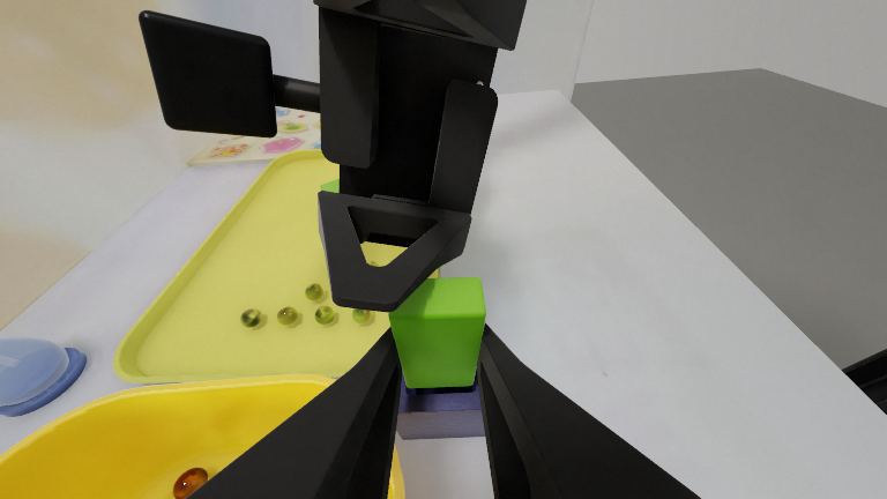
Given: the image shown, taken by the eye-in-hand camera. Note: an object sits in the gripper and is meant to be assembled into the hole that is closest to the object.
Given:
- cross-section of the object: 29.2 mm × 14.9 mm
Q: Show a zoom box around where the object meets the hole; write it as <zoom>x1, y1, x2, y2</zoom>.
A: <zoom>340, 250, 520, 430</zoom>
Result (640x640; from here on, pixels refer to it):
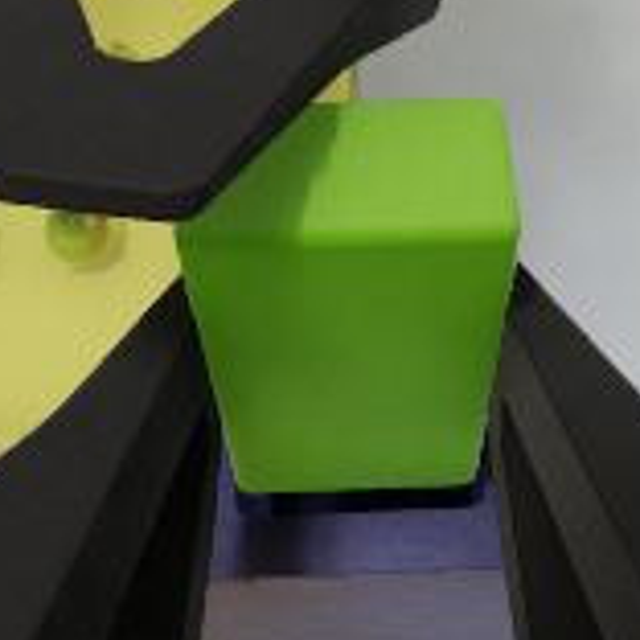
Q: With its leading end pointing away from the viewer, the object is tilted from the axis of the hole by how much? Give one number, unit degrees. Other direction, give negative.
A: 1
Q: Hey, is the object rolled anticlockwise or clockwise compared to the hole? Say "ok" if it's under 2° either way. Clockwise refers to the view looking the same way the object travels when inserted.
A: ok
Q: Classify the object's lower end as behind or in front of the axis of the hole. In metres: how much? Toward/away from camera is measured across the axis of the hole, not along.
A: 0.0000 m
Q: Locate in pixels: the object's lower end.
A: [355, 432]
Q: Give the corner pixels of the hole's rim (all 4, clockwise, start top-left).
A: [242, 385], [474, 374], [487, 507], [233, 518]
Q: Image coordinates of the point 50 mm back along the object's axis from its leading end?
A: [348, 213]
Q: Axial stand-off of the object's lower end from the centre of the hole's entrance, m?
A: 0.0034 m
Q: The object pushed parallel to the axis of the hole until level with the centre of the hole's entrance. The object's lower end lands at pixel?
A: [357, 443]
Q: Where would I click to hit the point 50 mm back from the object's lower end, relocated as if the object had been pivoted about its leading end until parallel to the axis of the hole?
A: [319, 209]
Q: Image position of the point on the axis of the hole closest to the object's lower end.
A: [357, 432]
